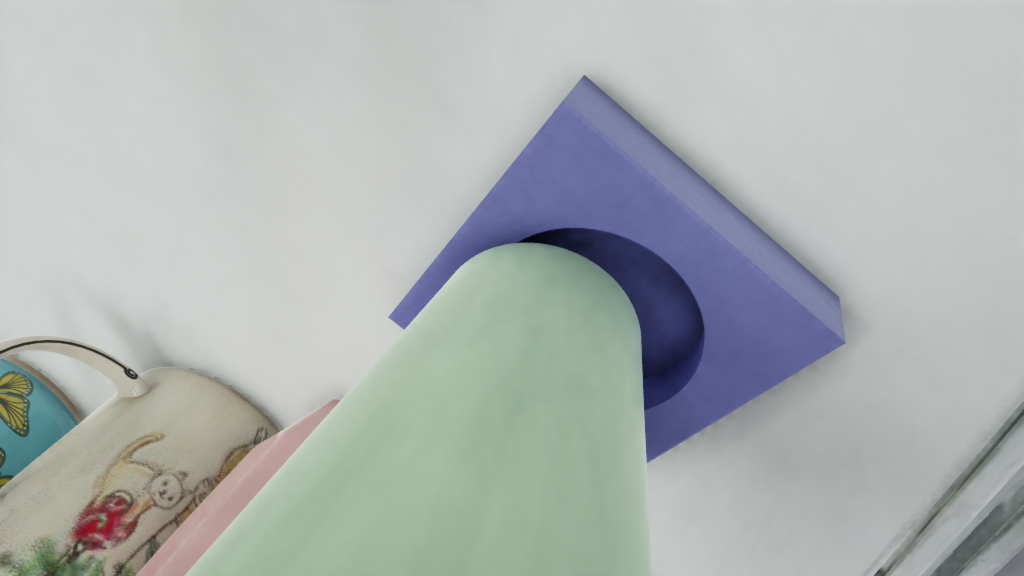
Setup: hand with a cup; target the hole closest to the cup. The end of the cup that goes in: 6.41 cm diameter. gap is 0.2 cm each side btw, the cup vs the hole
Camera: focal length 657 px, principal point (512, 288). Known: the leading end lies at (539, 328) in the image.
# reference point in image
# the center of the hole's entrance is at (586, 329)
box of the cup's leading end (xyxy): [445, 240, 640, 403]
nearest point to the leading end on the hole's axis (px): (584, 335)
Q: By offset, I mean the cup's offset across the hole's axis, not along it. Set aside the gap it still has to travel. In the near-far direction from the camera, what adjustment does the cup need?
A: Move it nearer the camera.
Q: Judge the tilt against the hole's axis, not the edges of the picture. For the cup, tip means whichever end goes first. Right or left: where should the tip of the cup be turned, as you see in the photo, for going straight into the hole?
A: right
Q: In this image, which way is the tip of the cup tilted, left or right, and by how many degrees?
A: Left, 3.4 degrees
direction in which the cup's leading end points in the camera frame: [0.25, -0.53, 0.81]
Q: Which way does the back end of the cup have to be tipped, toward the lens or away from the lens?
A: Away from the lens
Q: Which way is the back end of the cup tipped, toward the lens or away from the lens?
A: Toward the lens
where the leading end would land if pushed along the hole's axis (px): (542, 322)
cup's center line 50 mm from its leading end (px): (495, 448)
